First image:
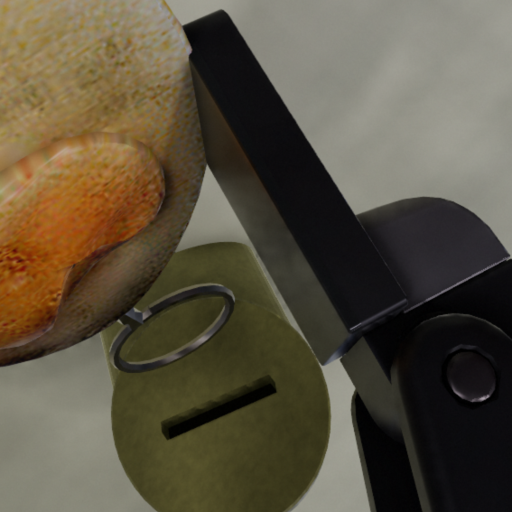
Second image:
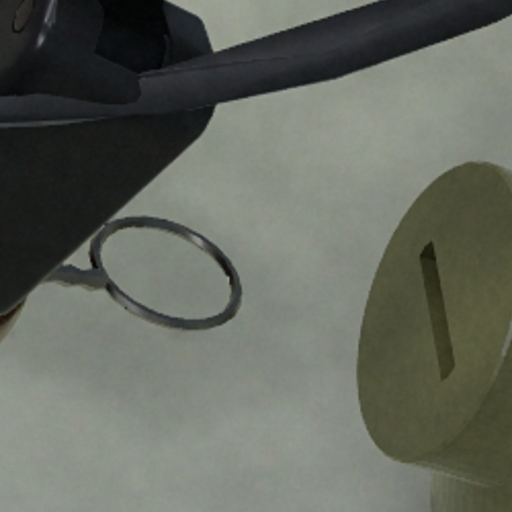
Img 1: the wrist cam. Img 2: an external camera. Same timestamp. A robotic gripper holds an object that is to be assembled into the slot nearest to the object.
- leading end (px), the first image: [186, 352]
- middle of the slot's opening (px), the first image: [218, 407]
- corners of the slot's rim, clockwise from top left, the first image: [158, 422], [271, 373], [278, 391], [164, 441]
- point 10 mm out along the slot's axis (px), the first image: [214, 400]
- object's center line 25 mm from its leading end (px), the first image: [159, 304]
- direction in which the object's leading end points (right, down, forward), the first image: [0.21, 0.60, 0.77]
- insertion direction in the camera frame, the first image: [0.14, 0.50, 0.85]
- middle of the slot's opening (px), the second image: [437, 309]
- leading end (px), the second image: [241, 286]
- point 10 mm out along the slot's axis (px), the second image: [384, 293]
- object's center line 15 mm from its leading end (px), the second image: [153, 270]
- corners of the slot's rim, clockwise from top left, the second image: [432, 237], [455, 368], [442, 384], [418, 253]
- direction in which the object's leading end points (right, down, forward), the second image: [0.94, 0.18, 0.30]
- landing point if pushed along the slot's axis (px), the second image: [416, 339]
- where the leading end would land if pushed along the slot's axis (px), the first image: [203, 379]
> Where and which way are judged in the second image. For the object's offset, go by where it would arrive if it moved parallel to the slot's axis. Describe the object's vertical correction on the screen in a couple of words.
Move it up
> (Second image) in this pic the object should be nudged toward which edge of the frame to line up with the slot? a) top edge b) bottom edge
a
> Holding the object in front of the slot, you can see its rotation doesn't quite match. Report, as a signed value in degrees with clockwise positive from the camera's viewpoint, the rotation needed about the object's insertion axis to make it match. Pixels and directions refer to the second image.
+6.5 degrees
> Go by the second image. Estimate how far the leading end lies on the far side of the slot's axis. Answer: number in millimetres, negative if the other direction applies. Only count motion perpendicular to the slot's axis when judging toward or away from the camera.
3.8
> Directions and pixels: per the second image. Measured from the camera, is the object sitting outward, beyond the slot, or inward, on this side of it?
Outward
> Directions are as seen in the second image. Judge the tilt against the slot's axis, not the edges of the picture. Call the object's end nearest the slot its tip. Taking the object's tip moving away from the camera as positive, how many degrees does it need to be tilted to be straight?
5.0°
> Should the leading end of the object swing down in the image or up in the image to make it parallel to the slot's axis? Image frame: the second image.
down
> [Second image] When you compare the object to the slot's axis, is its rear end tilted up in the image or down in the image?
down
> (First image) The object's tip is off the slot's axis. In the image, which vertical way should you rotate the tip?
Up
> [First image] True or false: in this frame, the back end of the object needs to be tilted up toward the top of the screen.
False
